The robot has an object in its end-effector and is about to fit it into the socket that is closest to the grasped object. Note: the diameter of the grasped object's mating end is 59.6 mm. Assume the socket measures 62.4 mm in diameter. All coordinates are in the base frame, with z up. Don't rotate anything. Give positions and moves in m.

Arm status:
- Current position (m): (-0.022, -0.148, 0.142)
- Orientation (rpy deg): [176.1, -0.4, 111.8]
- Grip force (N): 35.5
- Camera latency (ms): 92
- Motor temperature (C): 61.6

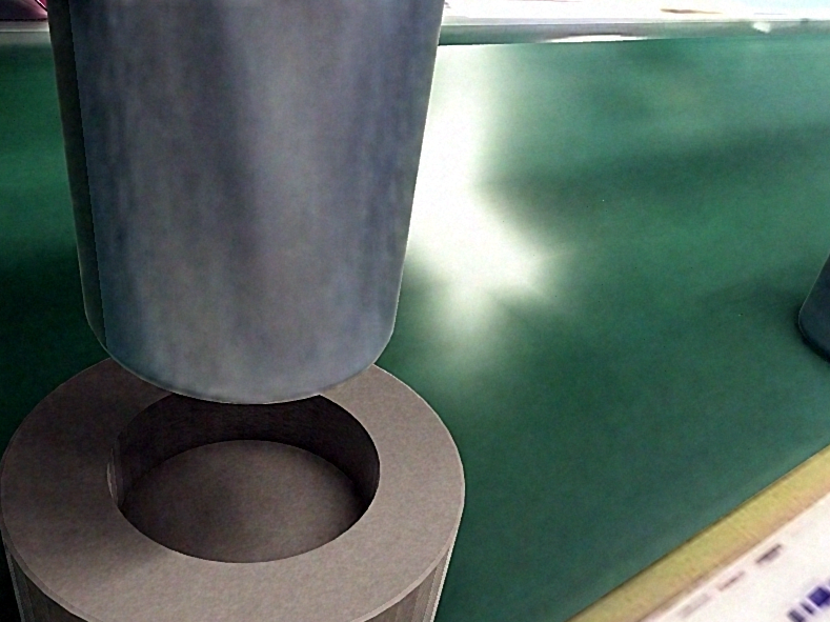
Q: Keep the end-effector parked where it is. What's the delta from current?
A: (0.000, 0.000, 0.000)
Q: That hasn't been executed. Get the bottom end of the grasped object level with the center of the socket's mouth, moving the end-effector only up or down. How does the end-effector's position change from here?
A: (0.000, 0.000, -0.045)
